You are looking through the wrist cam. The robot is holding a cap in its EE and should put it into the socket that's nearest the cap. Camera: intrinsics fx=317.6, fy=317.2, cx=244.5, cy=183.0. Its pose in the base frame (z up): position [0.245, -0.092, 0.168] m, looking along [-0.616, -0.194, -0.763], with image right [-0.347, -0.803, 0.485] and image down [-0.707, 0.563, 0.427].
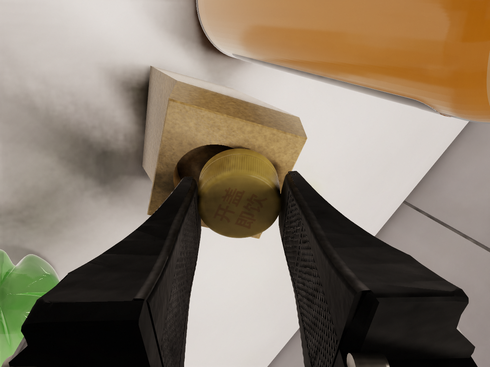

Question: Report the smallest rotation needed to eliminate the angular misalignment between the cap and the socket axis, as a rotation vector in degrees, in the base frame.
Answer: [-1, -1, 1]

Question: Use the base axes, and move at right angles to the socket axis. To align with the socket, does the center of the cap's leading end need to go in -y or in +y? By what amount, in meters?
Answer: 0.0082 m +y

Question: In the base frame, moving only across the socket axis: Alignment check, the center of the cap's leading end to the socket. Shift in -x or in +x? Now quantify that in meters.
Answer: 0.0014 m +x

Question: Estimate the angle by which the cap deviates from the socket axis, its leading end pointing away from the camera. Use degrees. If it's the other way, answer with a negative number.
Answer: +2

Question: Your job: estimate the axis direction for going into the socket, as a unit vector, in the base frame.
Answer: [-0.09, -0.47, -0.88]

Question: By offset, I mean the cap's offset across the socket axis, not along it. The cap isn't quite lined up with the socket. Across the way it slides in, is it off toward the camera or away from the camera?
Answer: toward

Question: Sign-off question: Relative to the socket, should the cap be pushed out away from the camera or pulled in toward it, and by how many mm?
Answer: Out away from the camera, 2.6 mm

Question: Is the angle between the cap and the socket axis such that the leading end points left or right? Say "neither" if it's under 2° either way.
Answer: neither

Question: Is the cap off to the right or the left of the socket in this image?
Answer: The right

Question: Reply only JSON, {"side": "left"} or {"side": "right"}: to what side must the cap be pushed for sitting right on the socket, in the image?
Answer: {"side": "left"}
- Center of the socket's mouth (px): (216, 182)
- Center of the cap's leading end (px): (238, 183)
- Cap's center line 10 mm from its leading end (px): (239, 198)
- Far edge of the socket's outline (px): (215, 214)
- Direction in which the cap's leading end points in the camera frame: [-0.03, -0.55, 0.84]
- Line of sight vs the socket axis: 35°

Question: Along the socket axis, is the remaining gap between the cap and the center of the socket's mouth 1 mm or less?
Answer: No
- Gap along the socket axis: 0.0038 m
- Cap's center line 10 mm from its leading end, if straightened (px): (238, 198)
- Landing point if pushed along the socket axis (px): (238, 177)
